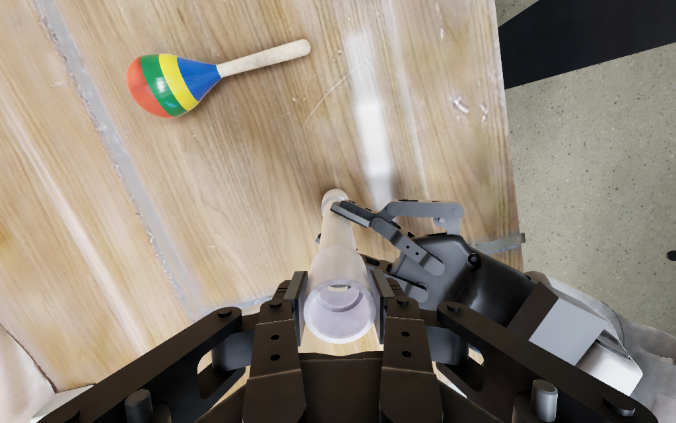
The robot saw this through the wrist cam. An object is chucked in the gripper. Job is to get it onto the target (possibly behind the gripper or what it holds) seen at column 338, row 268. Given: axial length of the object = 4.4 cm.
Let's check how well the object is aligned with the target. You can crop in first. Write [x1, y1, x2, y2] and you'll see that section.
[300, 220, 410, 330]
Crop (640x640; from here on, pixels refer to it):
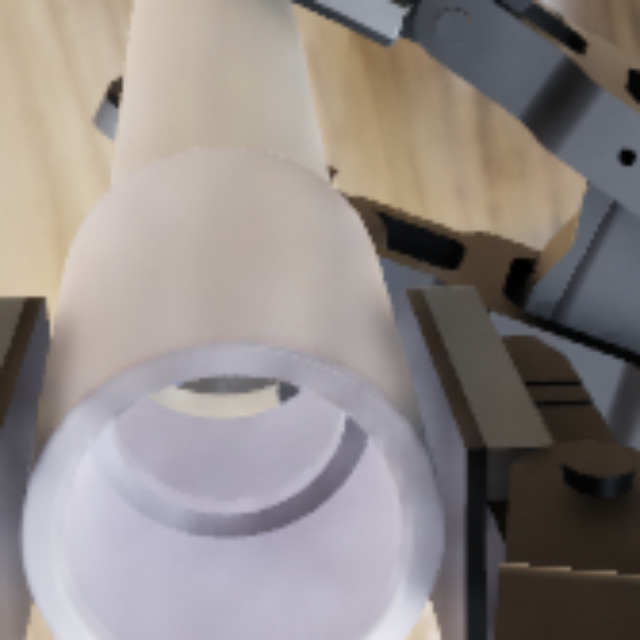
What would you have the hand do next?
It's lined up and straight, so guide it straight on.
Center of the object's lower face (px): [222, 295]
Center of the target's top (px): [223, 284]
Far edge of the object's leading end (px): [227, 441]
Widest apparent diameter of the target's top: 250 px
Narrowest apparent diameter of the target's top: 226 px
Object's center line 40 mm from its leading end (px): [231, 511]
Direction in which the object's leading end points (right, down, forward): [-0.02, -0.23, 0.97]
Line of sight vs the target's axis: 27 degrees
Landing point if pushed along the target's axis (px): [221, 285]
